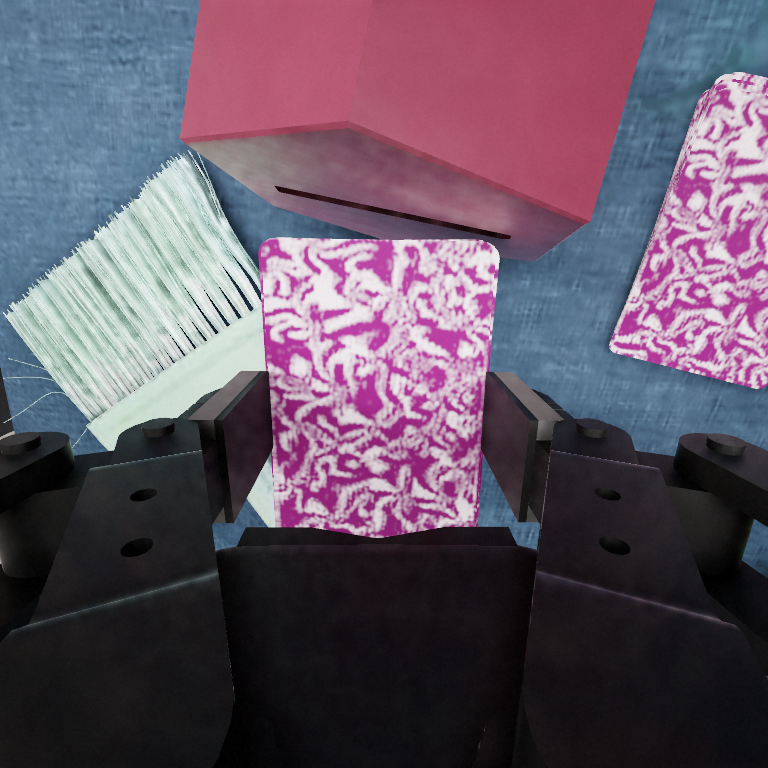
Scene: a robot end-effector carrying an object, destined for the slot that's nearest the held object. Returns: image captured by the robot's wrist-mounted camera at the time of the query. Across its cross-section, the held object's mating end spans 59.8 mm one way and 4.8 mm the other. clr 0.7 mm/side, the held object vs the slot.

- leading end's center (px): [378, 238]
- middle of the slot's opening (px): [389, 212]
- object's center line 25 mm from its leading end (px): [378, 339]
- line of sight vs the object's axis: 87°
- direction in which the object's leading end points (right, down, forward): [0.01, -0.96, -0.27]
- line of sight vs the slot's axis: 78°
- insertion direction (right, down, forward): [0.23, -0.96, -0.16]
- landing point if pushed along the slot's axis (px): [385, 208]
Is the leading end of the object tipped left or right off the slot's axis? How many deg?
13° left
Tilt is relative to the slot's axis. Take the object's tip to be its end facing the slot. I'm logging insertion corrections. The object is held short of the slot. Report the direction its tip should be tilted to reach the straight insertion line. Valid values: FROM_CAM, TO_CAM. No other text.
FROM_CAM
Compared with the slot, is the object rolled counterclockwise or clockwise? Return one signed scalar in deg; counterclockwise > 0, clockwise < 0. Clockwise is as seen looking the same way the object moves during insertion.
-9
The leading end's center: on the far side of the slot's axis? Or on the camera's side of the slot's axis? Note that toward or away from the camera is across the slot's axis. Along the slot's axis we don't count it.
camera's side
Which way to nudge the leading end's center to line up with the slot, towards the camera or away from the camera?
away
